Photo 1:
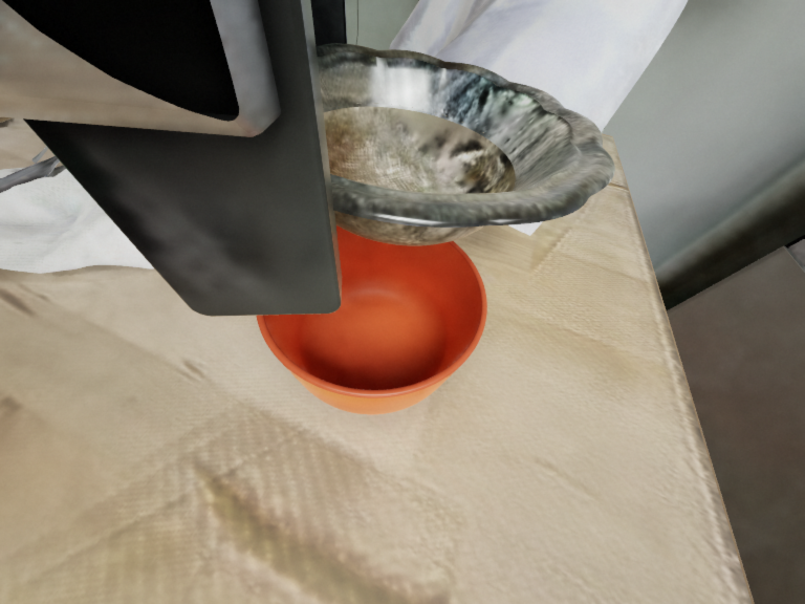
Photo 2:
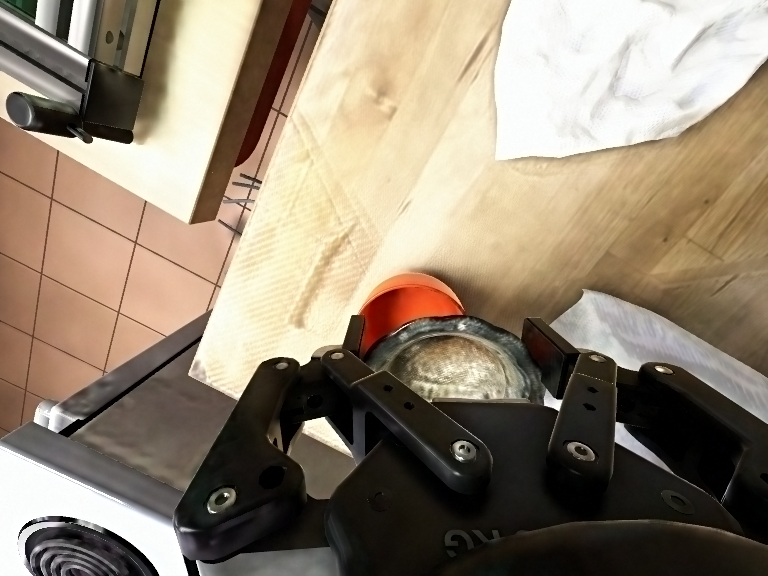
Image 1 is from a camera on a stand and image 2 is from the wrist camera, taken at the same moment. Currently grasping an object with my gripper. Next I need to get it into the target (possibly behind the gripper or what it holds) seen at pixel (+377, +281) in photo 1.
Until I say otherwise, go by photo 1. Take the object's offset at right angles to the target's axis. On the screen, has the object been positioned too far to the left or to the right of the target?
It has been positioned too far to the right.
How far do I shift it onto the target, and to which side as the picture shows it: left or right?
4.9 mm to the left
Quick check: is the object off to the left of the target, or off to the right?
It's off to the right.
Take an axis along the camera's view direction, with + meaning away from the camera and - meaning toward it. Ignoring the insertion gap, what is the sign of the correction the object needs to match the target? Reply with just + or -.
-
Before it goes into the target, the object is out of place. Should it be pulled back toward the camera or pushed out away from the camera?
Pulled back
